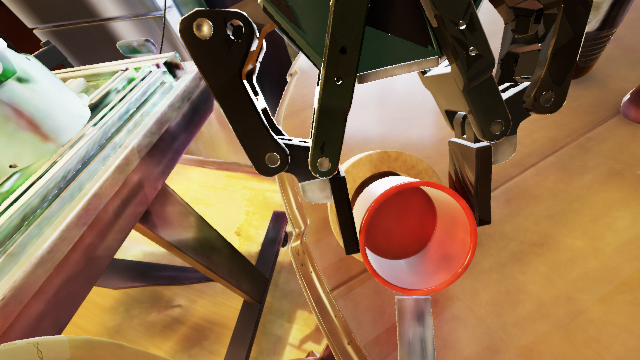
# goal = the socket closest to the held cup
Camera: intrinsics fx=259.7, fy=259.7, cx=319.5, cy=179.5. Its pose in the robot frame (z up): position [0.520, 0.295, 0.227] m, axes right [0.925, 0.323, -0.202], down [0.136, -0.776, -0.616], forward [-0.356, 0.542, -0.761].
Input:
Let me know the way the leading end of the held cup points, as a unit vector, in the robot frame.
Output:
[-0.37, 0.61, -0.70]

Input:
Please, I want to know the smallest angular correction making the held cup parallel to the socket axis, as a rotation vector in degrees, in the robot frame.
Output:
[-1, -1, 0]

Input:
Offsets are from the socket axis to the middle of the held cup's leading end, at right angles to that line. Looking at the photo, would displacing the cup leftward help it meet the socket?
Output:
No

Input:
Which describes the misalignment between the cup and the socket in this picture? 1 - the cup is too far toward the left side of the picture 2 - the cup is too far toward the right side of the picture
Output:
1

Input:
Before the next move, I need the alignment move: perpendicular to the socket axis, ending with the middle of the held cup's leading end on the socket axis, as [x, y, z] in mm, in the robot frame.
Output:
[1.6, 1.5, 0.5]
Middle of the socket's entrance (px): [388, 209]
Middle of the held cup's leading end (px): [395, 219]
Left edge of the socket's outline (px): [349, 209]
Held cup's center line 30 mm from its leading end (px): [414, 235]
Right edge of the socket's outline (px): [426, 209]
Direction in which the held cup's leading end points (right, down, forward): [0.00, -0.10, 1.00]
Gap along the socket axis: 23.4 mm
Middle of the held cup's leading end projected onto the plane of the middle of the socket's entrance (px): [385, 211]
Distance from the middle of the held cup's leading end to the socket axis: 2.2 mm
